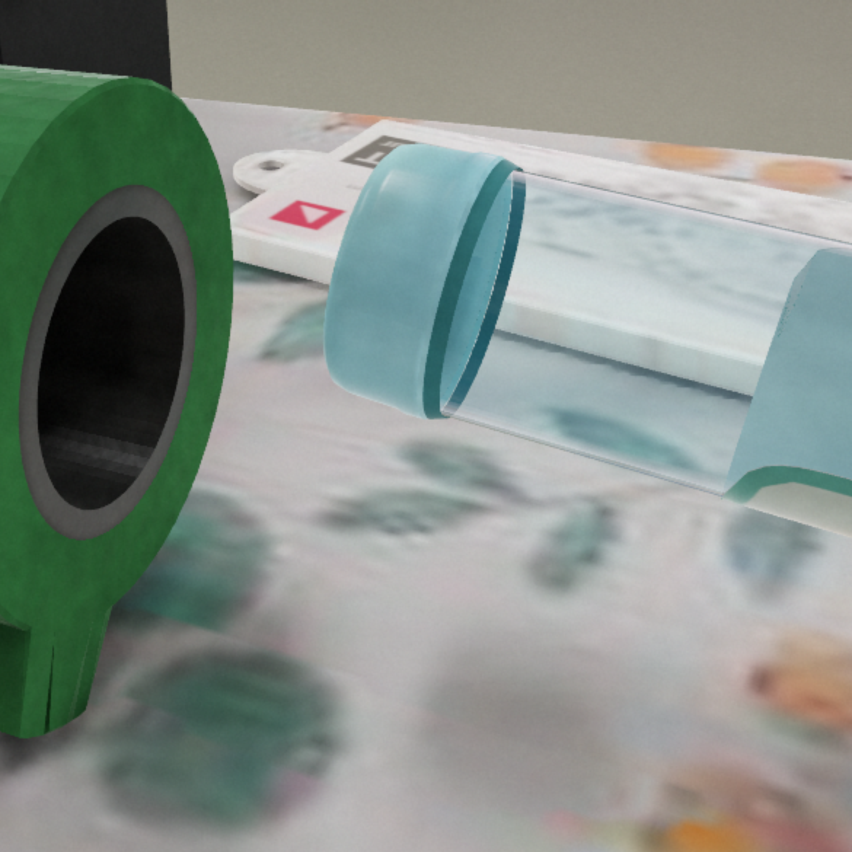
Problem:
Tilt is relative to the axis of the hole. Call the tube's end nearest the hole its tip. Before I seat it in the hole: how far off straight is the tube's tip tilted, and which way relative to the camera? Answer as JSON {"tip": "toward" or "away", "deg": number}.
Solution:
{"tip": "toward", "deg": 4}
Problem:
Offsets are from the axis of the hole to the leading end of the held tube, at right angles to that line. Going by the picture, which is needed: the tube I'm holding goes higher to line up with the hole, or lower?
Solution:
lower
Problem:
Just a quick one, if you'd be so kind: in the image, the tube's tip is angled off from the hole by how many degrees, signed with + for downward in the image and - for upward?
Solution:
-5°
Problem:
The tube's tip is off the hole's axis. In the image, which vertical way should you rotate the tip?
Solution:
Down
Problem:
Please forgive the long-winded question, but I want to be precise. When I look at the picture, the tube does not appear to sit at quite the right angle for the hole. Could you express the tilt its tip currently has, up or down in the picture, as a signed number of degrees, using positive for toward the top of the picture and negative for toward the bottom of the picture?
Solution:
+5°
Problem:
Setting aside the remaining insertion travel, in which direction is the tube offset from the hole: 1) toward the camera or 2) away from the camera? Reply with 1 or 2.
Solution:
2
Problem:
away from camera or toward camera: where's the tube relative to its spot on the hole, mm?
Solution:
away from camera, 14.9 mm
